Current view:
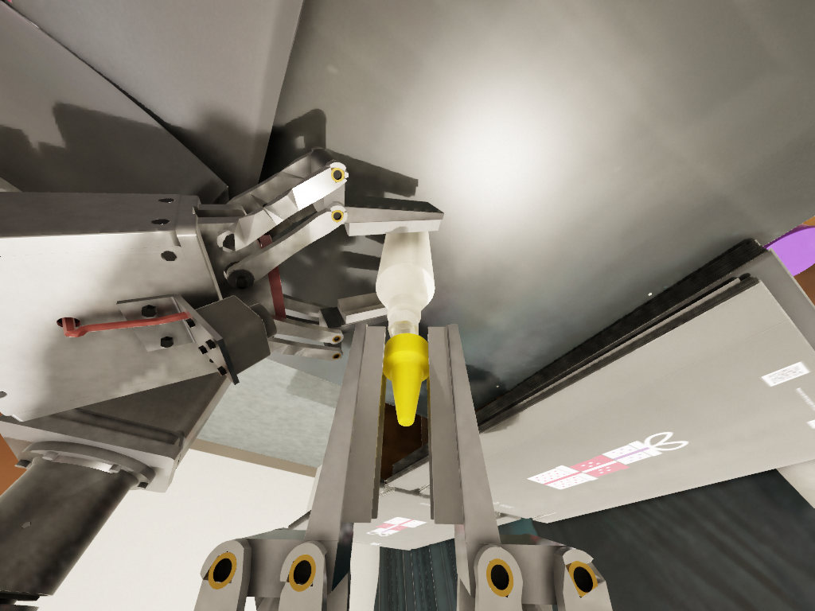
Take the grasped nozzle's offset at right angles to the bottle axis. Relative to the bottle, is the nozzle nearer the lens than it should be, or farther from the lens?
Nearer

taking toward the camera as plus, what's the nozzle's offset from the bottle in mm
+5.1 mm

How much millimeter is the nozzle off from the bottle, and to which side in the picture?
2.0 mm to the right

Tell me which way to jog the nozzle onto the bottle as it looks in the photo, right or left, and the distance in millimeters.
Left, 2.0 millimeters

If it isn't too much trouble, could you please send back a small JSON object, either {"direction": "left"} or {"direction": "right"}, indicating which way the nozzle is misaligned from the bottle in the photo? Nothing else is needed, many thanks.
{"direction": "right"}

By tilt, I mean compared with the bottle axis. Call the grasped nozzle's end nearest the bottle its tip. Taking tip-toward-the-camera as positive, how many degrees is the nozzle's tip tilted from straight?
-4 degrees

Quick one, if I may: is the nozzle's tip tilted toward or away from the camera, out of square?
Away
